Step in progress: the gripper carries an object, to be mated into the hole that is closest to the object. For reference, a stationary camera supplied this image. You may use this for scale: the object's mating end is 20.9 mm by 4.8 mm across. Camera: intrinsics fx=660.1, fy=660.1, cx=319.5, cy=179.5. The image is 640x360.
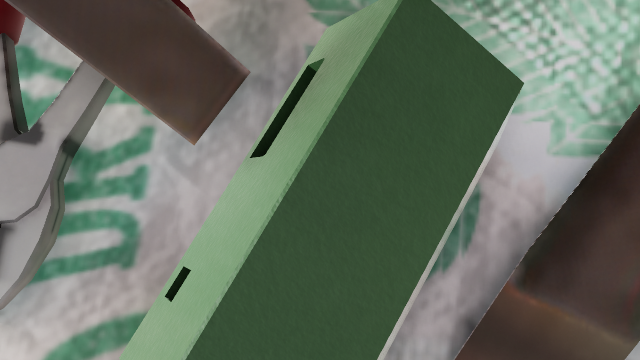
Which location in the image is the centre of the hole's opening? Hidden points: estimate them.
(287, 108)
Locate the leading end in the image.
(221, 108)
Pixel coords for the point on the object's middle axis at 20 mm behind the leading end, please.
(149, 49)
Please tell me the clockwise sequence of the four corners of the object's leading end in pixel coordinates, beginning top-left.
(247, 72), (253, 73), (194, 146), (190, 143)
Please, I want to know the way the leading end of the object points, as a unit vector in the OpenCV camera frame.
[0.70, 0.58, 0.41]
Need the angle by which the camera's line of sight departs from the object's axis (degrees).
76°
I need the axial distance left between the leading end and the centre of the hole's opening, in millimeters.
11.7 mm
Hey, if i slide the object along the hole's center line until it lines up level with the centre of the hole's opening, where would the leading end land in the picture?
(263, 138)
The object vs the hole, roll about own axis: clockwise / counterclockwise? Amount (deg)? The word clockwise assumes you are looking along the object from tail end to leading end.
clockwise, 11°
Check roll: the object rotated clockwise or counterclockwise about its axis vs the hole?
clockwise
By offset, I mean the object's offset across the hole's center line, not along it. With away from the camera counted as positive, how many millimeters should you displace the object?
-1.8 mm
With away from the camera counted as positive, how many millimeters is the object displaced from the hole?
1.8 mm
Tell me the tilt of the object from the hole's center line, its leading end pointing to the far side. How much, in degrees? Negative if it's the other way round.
5
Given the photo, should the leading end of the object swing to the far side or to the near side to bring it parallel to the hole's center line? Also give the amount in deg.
near side, 5°
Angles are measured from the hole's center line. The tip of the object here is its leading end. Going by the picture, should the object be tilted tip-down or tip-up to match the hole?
tip-up
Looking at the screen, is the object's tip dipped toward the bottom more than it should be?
Yes
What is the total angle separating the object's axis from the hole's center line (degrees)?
6°
